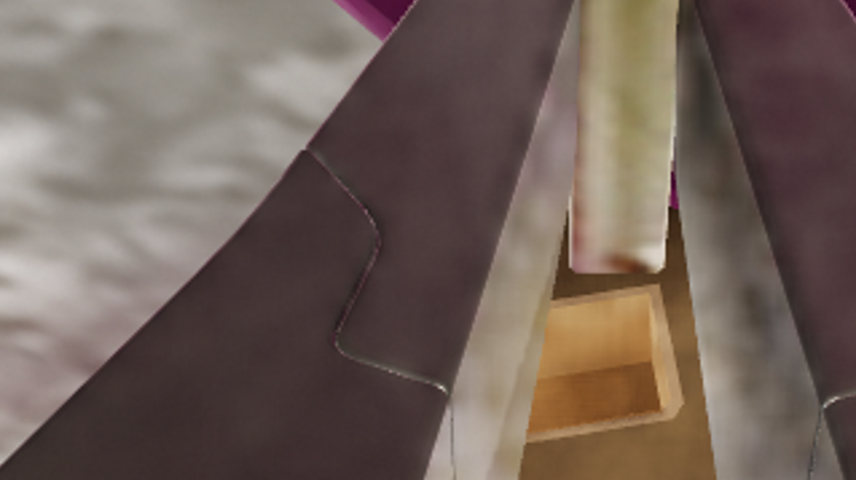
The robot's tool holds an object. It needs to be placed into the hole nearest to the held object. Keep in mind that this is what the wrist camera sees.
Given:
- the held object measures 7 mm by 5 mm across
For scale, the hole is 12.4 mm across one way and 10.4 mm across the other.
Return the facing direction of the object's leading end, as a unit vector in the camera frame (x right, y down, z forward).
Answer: [-0.03, 0.56, 0.83]
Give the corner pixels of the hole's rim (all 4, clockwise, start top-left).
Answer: x=490, y=318, x=649, y=293, x=673, y=409, x=509, y=436
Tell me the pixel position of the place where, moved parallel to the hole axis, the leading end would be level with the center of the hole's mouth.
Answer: x=619, y=296
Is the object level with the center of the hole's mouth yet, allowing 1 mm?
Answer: no
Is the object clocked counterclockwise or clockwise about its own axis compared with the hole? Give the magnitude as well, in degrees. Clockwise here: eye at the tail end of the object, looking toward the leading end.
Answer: 9 deg clockwise
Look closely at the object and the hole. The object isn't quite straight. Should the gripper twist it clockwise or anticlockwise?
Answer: anticlockwise
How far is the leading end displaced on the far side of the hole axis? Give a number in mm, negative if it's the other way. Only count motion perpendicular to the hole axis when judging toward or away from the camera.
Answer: 5.7
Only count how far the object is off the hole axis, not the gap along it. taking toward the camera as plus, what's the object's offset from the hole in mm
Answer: -5.7 mm
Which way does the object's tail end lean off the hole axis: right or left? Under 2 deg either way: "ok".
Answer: right
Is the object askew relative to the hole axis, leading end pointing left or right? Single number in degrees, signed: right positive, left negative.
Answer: -3
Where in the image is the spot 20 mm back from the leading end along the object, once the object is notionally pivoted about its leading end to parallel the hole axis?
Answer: x=607, y=83
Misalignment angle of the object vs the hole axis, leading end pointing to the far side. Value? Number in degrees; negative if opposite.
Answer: 2
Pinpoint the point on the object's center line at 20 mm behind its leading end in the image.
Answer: x=623, y=93
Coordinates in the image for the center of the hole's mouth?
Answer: x=580, y=363
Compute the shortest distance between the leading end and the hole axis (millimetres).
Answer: 6.6
